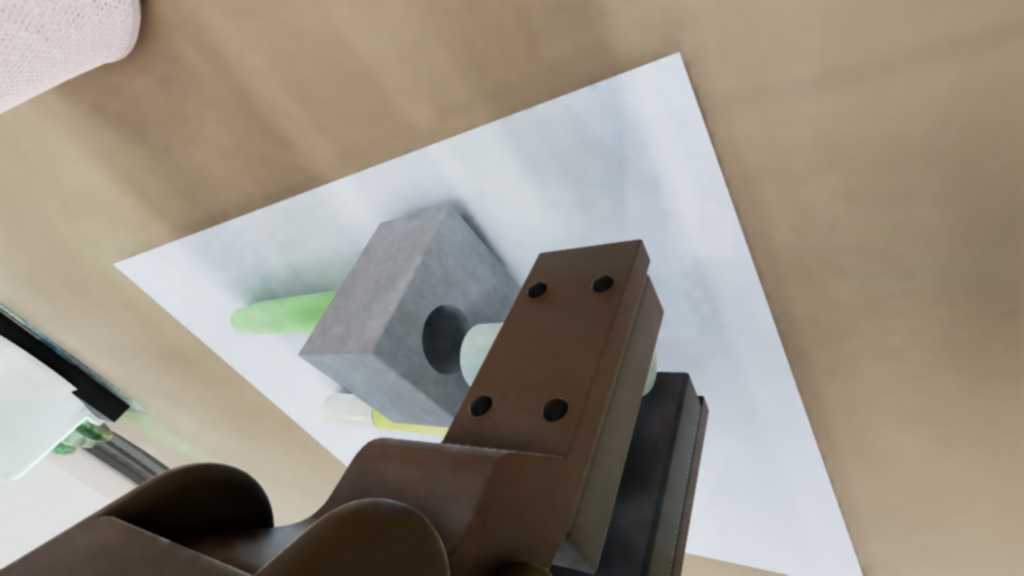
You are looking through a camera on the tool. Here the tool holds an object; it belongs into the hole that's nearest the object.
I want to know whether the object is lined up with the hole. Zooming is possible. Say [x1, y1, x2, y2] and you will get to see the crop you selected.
[360, 290, 540, 470]
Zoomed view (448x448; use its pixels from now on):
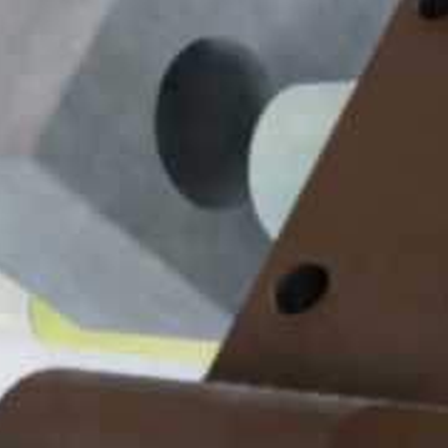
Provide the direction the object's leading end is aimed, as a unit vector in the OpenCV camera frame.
[-0.82, 0.08, 0.57]
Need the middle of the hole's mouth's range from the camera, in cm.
13.1 cm
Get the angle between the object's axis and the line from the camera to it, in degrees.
51.5
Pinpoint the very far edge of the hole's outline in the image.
(279, 122)
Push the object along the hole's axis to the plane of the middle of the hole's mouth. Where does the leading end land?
(221, 169)
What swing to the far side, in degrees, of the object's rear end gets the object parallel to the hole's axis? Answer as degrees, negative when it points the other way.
-3.3
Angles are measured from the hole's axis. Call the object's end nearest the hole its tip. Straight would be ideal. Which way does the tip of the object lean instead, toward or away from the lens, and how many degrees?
Toward the lens, 3.3°
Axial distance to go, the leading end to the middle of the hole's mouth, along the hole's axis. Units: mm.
10 mm
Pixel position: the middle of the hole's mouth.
(220, 122)
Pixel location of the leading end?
(301, 168)
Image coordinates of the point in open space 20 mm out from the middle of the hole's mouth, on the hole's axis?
(383, 115)
